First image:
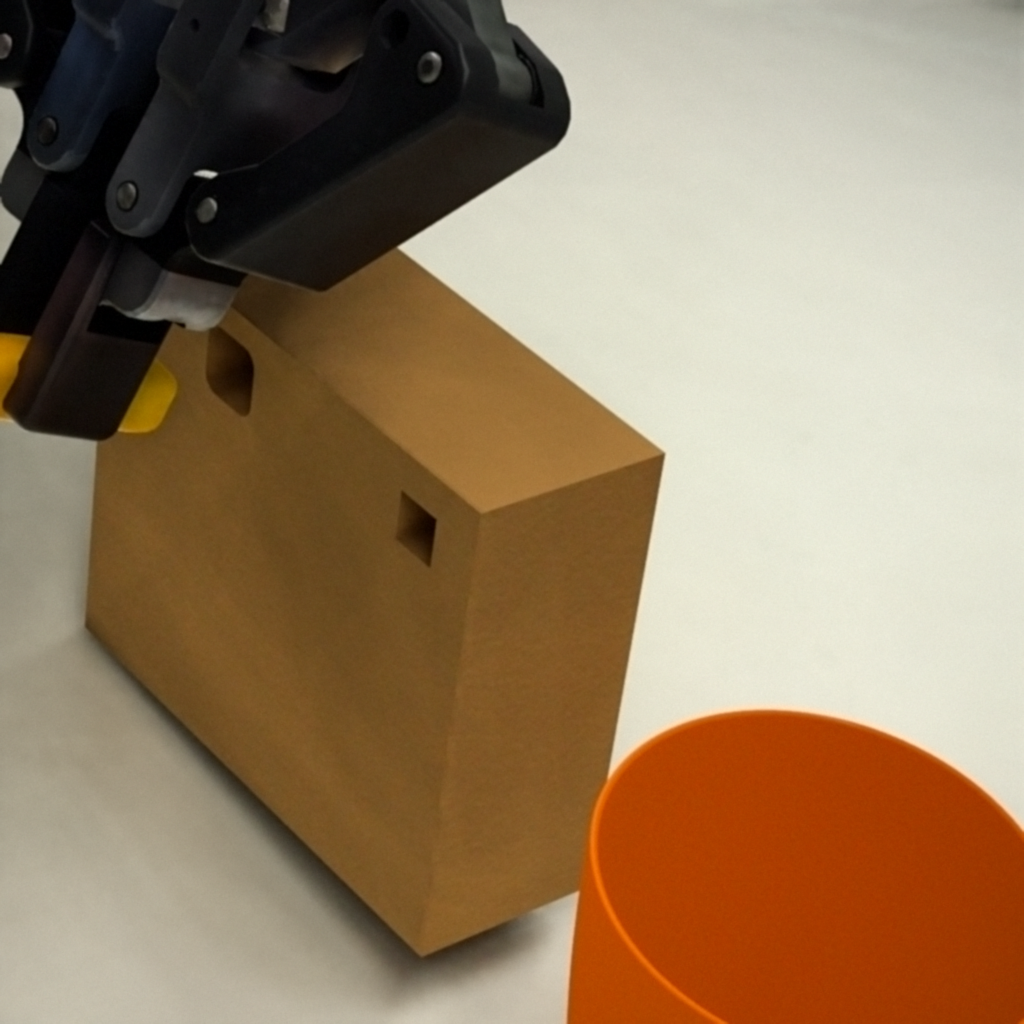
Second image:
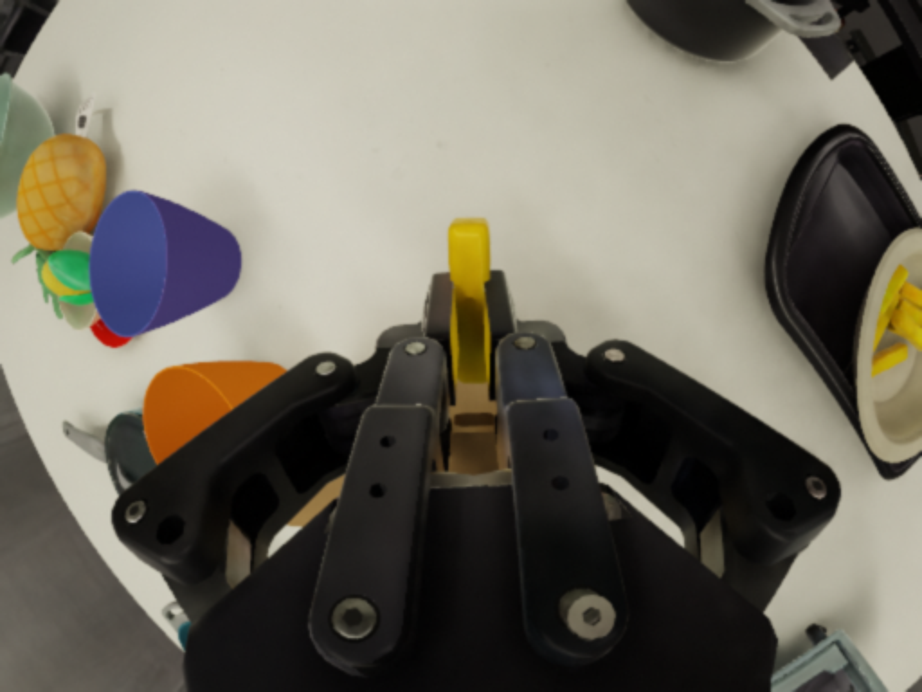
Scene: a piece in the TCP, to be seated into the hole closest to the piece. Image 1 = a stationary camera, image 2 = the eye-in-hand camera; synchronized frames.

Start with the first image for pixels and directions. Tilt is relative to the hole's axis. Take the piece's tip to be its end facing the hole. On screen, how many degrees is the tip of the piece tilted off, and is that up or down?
16°, down
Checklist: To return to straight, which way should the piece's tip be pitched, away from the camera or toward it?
The tip should be pitched 15° toward the camera.
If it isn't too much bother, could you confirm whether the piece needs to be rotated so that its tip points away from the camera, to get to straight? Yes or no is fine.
No
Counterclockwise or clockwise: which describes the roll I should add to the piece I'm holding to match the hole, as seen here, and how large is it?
Counterclockwise, 6°.
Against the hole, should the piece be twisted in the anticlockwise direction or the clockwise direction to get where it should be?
anticlockwise
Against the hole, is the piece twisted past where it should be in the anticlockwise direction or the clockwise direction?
clockwise
